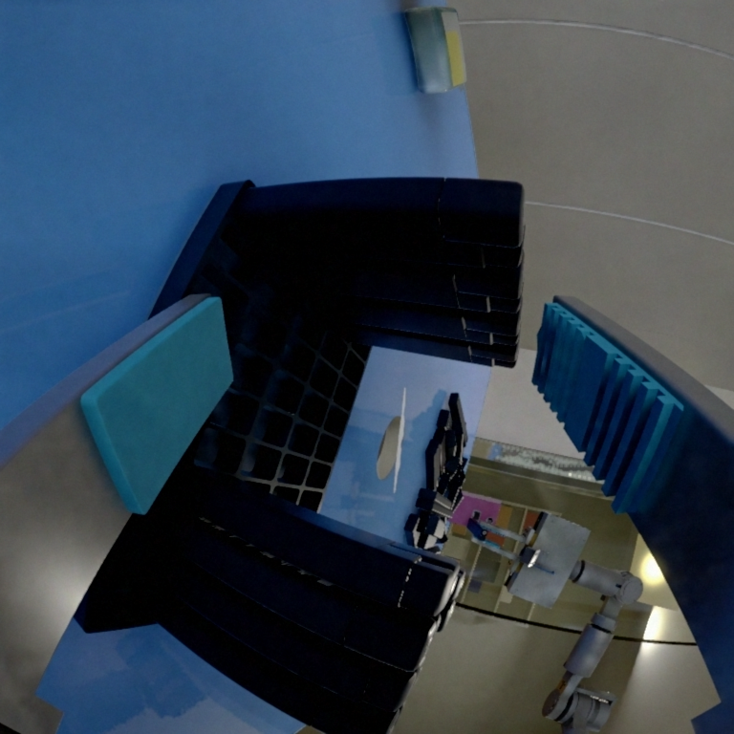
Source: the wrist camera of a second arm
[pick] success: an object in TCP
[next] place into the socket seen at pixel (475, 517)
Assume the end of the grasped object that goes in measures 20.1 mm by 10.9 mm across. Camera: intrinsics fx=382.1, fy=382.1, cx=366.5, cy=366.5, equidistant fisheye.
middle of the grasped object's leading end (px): (470, 523)
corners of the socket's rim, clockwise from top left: (474, 510), (480, 512), (477, 523), (470, 521)
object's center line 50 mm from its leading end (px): (478, 530)
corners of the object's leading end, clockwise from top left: (469, 517), (474, 518), (471, 529), (465, 527)
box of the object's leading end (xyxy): [465, 517, 474, 529]
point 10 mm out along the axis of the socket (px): (475, 518)
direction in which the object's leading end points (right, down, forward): [-0.01, 0.14, 0.99]
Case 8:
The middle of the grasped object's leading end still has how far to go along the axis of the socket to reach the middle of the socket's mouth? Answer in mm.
Hard to tell from nearly end-on: probably 0 to 25 mm. A look from the side would settle it.
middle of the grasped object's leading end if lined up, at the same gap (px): (475, 517)
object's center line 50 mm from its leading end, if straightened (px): (466, 529)
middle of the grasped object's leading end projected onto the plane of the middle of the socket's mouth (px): (470, 522)
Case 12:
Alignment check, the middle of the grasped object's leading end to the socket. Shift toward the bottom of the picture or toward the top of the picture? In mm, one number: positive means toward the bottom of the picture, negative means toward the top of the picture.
-10
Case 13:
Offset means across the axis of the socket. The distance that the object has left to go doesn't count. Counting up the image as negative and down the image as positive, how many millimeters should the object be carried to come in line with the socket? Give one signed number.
-10 mm
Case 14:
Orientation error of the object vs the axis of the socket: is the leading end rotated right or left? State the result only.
left
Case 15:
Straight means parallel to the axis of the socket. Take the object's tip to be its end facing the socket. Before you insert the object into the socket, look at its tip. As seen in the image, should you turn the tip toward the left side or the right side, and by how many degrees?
The right side, 22 degrees
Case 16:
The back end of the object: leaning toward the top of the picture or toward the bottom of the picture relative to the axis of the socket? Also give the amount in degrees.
down, 3 deg
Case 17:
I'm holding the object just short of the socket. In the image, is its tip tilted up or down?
Up
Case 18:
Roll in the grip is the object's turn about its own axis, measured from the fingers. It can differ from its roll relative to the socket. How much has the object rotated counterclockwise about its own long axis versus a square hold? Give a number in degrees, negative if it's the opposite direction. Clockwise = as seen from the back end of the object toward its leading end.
10
